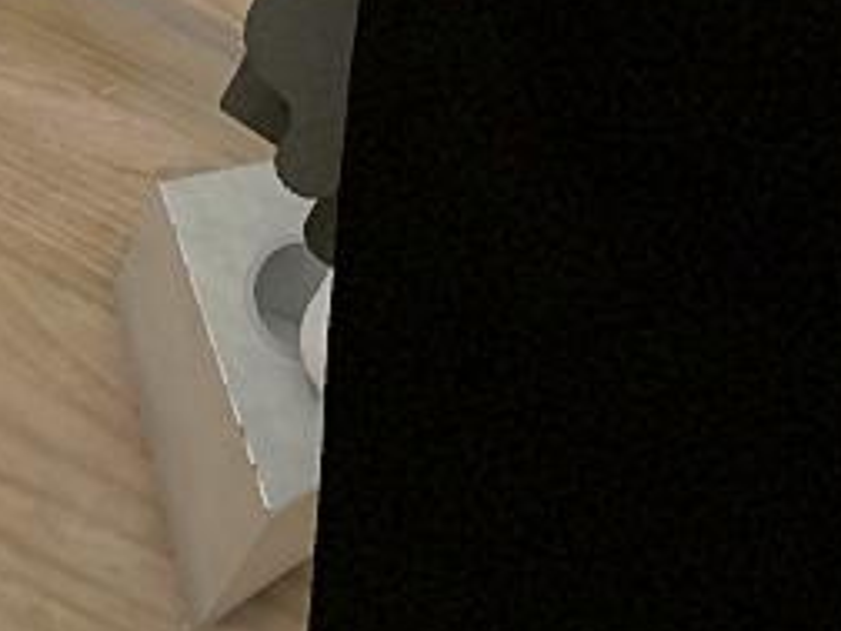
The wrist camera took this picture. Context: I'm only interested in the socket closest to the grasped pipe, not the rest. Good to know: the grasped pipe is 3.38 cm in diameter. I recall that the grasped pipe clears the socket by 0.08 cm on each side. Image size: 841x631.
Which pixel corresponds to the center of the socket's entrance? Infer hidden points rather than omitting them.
[310, 293]

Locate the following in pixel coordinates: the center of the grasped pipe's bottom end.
[356, 340]

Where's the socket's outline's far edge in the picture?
[337, 252]

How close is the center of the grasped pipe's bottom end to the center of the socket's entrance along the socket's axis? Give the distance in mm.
9.7 mm

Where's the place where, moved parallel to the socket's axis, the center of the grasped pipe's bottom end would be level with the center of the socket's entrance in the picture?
[343, 361]

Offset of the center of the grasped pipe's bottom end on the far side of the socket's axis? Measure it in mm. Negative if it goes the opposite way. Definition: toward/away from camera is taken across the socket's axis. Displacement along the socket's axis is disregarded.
-11.4
